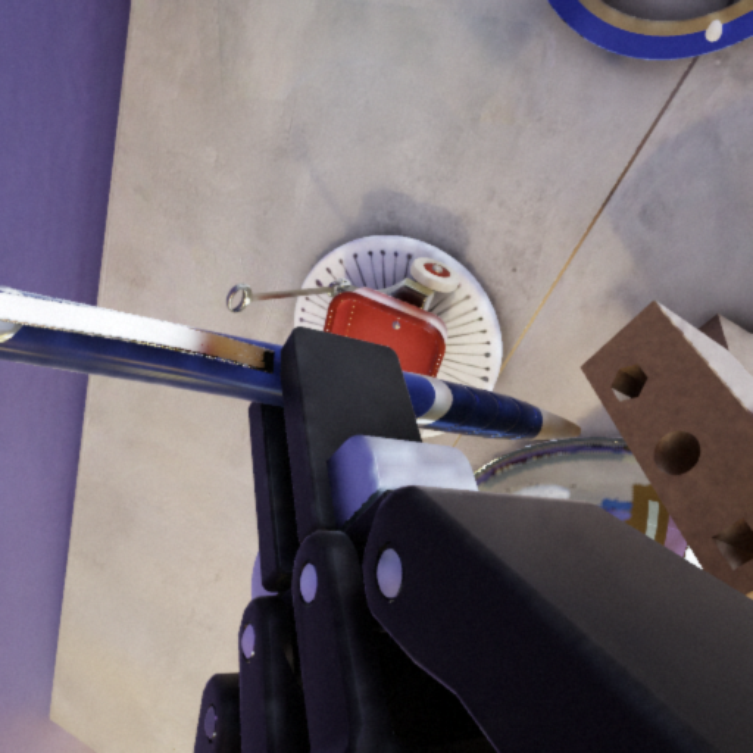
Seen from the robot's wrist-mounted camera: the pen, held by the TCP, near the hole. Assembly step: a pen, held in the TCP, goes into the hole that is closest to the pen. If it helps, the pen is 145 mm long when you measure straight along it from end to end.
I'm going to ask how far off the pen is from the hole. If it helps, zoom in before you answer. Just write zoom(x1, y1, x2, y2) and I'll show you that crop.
zoom(433, 280, 753, 600)
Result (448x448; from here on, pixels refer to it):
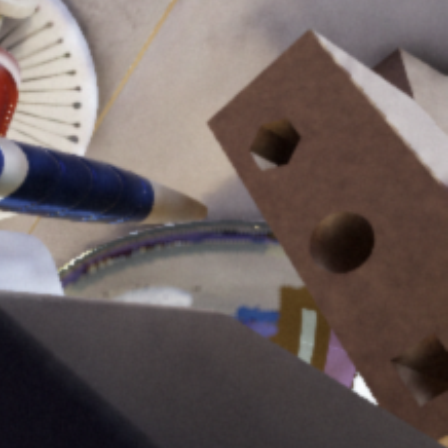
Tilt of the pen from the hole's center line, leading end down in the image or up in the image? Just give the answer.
up
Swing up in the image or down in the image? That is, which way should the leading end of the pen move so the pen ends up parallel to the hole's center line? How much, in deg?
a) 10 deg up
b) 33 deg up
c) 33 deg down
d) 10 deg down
d
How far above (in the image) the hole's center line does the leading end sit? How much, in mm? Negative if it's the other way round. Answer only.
-5.9
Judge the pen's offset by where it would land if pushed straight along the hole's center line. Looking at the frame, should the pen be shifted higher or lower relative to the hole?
Higher
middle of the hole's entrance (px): (340, 242)
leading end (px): (201, 211)
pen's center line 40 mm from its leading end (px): (16, 177)
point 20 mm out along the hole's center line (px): (277, 210)
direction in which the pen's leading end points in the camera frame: [0.86, 0.17, 0.48]
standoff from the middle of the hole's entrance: 33.1 mm
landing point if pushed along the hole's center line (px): (312, 263)
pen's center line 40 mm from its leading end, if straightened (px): (30, 132)
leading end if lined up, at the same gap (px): (230, 187)
